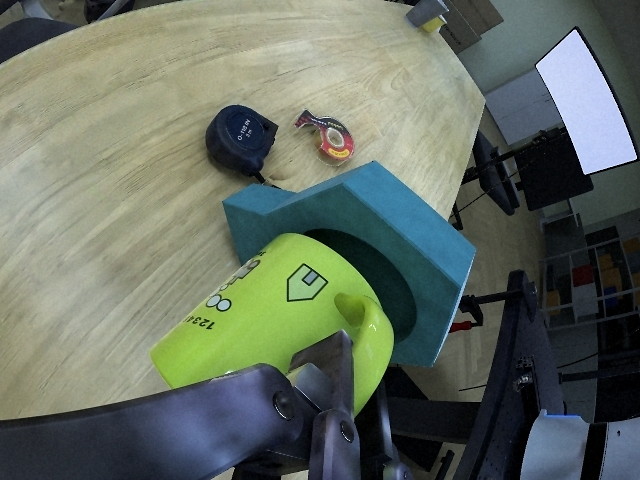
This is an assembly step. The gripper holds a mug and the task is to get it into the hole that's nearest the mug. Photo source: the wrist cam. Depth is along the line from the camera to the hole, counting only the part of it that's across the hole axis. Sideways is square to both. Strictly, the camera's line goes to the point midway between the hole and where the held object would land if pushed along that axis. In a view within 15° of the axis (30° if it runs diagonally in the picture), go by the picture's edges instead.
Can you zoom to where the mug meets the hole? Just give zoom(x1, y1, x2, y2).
zoom(180, 160, 460, 440)
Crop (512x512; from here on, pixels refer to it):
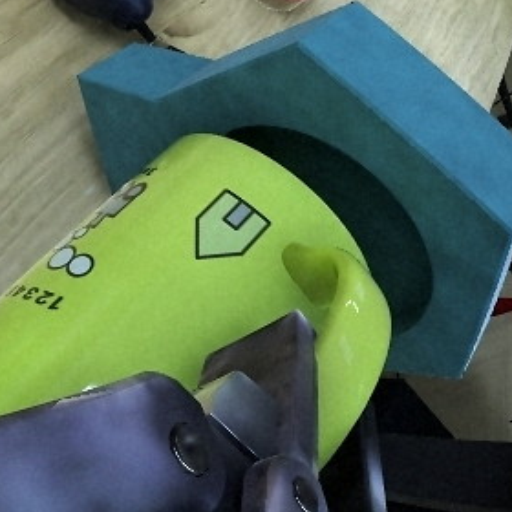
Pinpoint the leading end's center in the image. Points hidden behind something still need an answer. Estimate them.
x=263, y=236
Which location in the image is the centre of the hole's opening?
x=305, y=244
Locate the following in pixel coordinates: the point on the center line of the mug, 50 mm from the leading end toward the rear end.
x=159, y=348
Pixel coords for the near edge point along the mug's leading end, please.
x=306, y=182
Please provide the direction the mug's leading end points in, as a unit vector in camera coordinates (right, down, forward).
[0.62, -0.59, 0.52]
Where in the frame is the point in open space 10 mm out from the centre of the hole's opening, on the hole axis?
x=288, y=264
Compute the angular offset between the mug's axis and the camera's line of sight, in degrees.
64.9°
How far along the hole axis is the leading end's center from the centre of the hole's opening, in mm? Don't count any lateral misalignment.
6 mm
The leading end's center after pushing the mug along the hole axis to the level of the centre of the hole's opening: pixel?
x=273, y=226
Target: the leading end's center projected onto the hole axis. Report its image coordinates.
x=295, y=255
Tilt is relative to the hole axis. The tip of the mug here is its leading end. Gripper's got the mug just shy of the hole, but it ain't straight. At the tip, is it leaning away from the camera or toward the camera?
Toward
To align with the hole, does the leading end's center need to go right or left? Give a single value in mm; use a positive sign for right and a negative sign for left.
+12
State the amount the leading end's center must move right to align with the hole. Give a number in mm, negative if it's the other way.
+12
